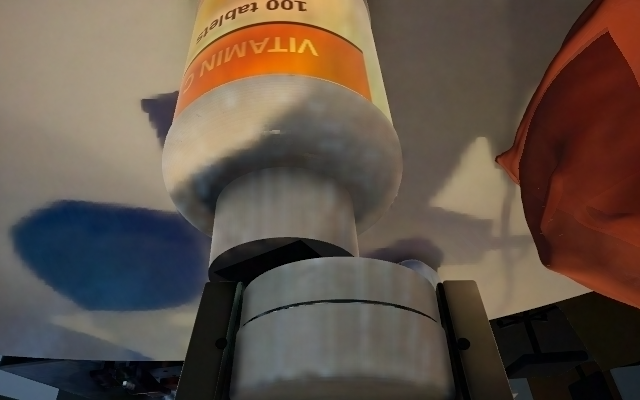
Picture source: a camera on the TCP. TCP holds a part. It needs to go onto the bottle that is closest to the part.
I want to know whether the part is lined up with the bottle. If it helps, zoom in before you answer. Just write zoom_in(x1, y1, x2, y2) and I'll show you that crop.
zoom_in(140, 20, 520, 400)
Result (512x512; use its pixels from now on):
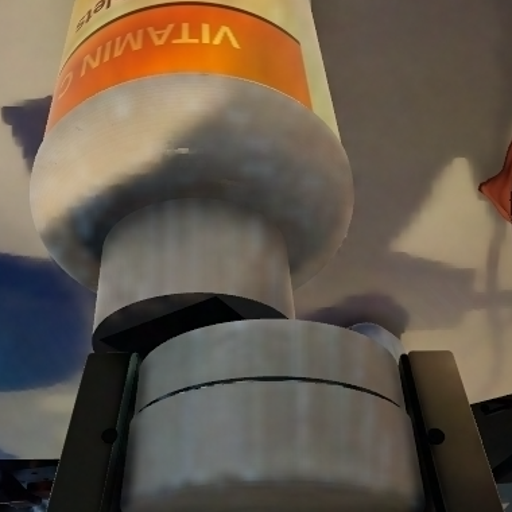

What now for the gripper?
Tilt the part's tail end 3° to the right, pivoting on its leading end. Move the part 10.5 mm to the left. Then push it straight on.
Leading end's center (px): (267, 383)
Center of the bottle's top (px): (196, 346)
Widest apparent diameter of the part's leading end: 260 px
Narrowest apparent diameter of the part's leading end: 109 px
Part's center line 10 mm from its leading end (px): (269, 451)
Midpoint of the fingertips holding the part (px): (269, 386)
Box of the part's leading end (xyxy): [138, 319, 398, 428]
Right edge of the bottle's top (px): (298, 341)
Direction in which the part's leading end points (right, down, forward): [0.00, -0.79, 0.61]
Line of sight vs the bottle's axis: 63°
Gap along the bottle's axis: 5.9 mm
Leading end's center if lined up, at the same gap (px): (196, 383)
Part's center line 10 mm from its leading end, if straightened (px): (273, 451)
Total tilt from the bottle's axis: 3°
